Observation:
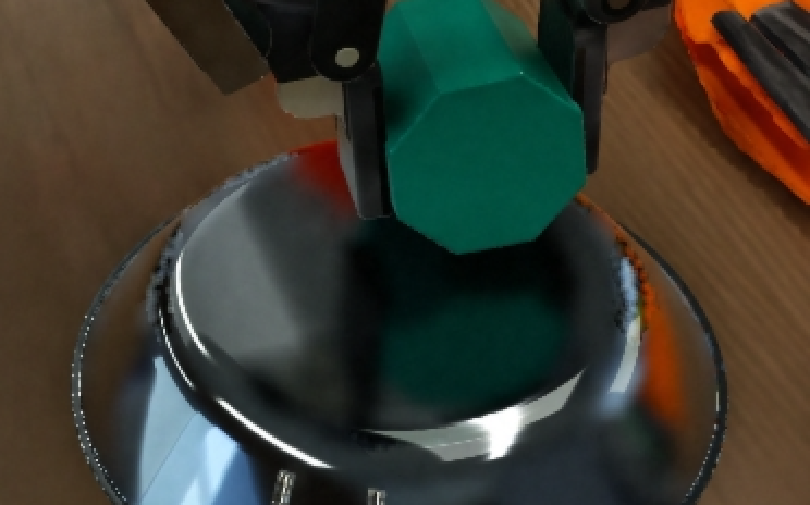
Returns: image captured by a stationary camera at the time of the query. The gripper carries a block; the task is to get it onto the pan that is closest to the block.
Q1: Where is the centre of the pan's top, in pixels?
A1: x=397, y=266
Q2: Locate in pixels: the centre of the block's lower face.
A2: x=470, y=195
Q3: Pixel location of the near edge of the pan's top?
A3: x=382, y=437
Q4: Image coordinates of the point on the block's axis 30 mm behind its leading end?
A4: x=463, y=68
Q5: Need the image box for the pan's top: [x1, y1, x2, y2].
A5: [174, 133, 626, 438]
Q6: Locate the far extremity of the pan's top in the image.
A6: x=408, y=133
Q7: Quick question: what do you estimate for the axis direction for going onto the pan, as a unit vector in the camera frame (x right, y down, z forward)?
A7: [0.04, 0.76, 0.65]
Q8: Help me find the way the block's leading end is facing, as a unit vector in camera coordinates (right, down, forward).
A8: [0.14, 0.81, 0.57]
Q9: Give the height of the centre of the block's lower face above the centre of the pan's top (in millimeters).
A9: 4.3 mm
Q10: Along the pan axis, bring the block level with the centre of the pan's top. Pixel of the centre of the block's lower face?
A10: x=469, y=210
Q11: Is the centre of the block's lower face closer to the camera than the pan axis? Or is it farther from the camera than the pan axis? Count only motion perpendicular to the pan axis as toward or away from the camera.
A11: farther
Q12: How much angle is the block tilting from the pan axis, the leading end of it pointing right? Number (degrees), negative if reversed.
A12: +6
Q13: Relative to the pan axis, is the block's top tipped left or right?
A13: left
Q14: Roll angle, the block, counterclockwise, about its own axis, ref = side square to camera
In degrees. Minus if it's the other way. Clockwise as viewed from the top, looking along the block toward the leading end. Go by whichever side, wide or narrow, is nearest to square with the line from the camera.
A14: +12
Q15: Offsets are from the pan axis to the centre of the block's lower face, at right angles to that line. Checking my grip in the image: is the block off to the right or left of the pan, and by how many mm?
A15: Right, 14.0 mm
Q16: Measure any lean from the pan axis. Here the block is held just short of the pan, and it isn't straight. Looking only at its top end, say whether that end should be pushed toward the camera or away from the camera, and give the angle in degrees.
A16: Toward the camera, 4°
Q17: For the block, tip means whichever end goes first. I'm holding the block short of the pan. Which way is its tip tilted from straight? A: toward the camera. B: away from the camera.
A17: A
